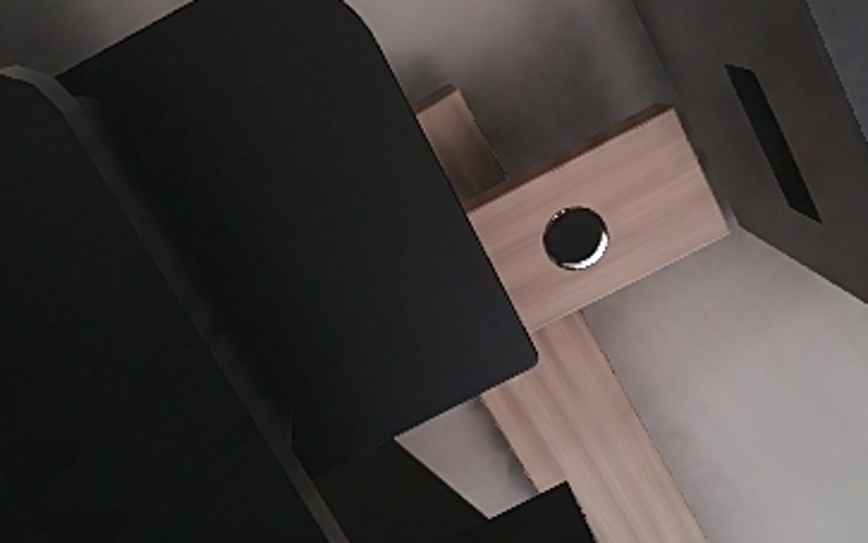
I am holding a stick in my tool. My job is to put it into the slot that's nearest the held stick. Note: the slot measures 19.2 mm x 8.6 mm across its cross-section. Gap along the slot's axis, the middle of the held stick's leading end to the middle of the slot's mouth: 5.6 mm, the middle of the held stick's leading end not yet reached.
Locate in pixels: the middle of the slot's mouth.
(773, 143)
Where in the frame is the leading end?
(695, 166)
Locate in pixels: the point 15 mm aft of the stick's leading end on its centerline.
(585, 222)
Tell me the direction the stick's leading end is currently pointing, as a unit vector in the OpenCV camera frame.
[0.89, -0.45, -0.10]
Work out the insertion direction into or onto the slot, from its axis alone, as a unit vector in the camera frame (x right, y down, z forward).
[0.87, -0.50, -0.07]
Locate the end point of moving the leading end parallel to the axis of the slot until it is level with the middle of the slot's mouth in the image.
(736, 143)
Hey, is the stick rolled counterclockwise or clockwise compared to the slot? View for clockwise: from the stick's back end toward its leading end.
Counterclockwise
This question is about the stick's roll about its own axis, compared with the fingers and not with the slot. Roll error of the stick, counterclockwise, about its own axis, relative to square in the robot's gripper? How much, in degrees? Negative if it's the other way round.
3
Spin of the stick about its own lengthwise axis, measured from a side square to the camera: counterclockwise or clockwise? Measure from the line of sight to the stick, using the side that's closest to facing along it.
Clockwise
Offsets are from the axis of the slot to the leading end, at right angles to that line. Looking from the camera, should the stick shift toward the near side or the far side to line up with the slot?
Near side
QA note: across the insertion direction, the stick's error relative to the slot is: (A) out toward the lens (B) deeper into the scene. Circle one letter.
B
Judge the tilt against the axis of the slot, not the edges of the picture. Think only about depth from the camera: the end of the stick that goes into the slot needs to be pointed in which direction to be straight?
Away from the camera
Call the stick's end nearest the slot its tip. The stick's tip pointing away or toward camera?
toward
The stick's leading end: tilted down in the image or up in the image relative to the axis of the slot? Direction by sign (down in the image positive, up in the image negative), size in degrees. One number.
3
